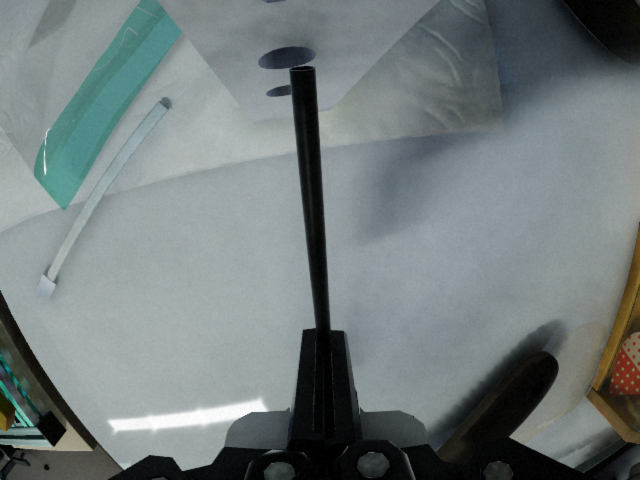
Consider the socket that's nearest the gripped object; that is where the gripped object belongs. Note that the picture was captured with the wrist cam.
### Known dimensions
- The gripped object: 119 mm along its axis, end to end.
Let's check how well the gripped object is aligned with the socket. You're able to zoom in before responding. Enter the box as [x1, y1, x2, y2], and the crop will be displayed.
[170, 0, 440, 270]
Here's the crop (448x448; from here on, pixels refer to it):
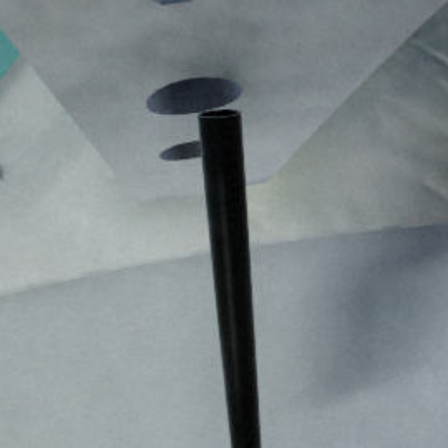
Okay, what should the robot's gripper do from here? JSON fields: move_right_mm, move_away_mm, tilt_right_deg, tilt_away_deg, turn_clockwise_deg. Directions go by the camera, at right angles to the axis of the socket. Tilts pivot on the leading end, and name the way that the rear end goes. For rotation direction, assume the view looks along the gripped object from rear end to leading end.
{"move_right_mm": -1.8, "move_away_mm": -0.3, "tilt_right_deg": 5, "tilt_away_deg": -24, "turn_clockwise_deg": 0}
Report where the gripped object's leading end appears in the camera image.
(219, 112)
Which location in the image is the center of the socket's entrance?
(194, 97)
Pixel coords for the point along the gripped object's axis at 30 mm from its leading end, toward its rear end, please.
(242, 399)
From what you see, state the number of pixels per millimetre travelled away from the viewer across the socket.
3.7
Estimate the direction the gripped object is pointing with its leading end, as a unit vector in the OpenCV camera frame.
[-0.06, -0.78, -0.63]
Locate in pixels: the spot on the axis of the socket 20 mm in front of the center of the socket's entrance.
(238, 332)
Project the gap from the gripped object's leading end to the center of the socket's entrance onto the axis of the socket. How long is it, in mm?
2 mm
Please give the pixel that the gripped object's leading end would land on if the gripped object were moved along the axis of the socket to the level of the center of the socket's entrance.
(216, 94)
